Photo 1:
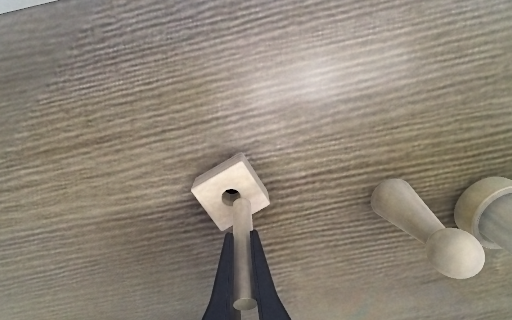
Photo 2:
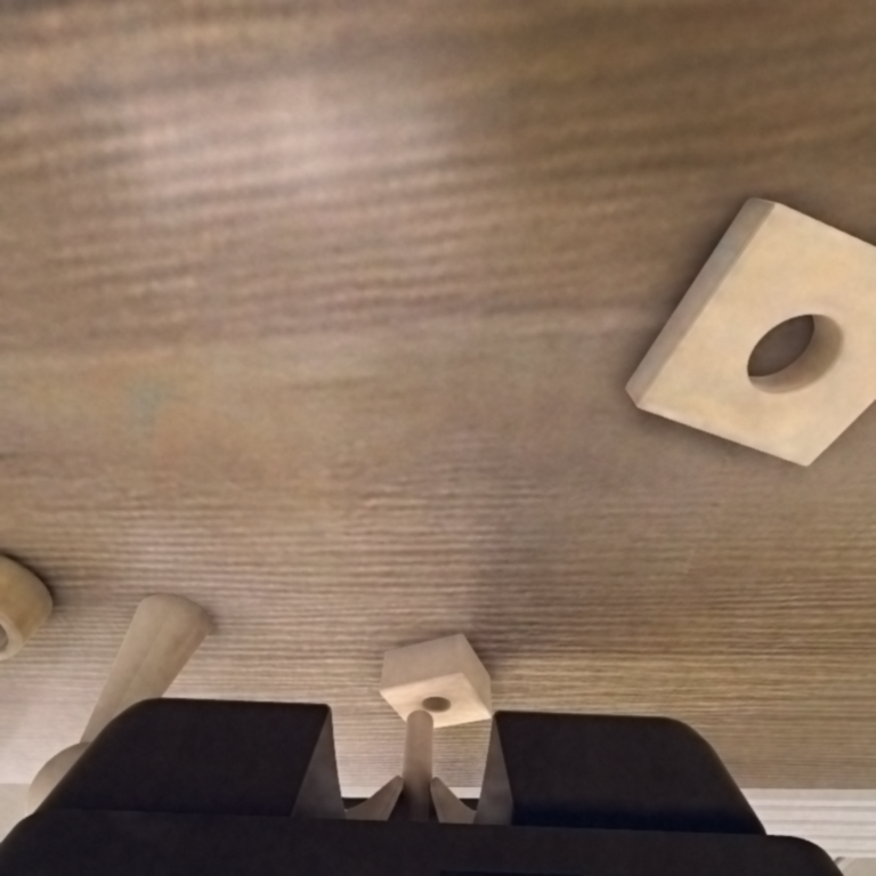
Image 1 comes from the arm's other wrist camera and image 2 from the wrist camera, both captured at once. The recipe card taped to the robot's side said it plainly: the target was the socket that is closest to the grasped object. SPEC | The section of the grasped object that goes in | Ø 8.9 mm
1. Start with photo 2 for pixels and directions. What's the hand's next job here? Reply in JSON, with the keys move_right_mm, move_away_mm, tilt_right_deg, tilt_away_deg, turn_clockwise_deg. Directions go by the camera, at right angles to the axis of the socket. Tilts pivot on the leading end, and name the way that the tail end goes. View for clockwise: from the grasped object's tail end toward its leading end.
{"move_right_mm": 5.3, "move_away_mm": 0.9, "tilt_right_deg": -1, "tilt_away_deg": 18, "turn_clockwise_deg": 0}
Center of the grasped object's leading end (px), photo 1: (241, 203)
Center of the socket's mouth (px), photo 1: (231, 198)
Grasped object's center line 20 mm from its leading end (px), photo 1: (243, 237)
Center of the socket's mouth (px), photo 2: (436, 705)
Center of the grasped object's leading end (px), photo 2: (420, 720)
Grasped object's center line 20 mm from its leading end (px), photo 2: (416, 778)
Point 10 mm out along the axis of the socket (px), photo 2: (435, 737)
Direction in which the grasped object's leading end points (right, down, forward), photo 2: [0.01, -0.25, 0.97]
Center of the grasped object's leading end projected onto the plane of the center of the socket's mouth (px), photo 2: (421, 703)
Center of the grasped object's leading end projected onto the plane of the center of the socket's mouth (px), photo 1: (241, 198)

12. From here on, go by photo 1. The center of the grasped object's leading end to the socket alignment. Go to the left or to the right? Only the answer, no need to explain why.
Left

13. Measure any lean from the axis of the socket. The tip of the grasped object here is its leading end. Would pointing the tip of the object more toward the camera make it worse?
Yes

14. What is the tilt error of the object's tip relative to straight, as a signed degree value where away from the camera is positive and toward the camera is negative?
-18.4°
